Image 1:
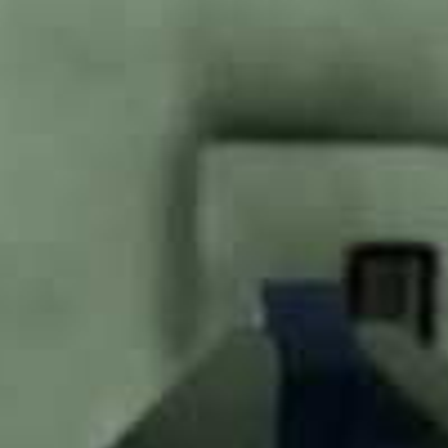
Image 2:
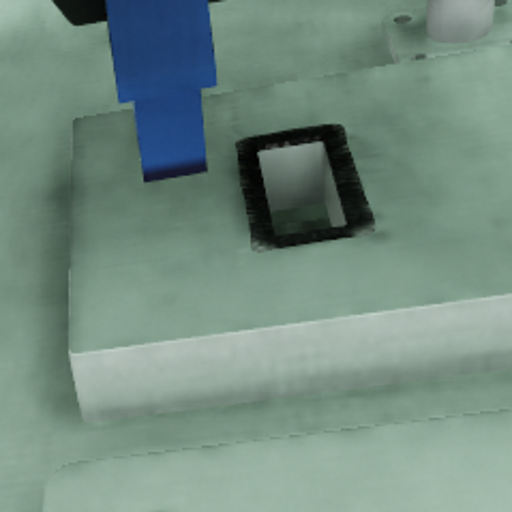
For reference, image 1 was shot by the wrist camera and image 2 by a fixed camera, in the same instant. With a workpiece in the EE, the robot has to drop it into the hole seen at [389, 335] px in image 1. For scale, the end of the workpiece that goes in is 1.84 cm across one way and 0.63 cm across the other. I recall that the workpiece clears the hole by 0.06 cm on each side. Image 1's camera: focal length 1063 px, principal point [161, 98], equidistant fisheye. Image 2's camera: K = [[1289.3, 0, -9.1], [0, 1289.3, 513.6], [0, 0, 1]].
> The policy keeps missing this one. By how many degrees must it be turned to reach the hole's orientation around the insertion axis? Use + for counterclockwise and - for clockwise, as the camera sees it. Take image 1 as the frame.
-2.8°

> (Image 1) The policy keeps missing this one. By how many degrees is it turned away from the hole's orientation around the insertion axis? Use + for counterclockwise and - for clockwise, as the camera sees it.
2.8°

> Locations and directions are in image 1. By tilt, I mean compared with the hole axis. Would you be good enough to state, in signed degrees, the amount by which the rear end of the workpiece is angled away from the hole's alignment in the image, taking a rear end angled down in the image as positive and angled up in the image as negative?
+6.3°

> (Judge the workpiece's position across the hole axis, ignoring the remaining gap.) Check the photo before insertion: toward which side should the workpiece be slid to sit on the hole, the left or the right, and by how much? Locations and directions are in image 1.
The right, 13 mm
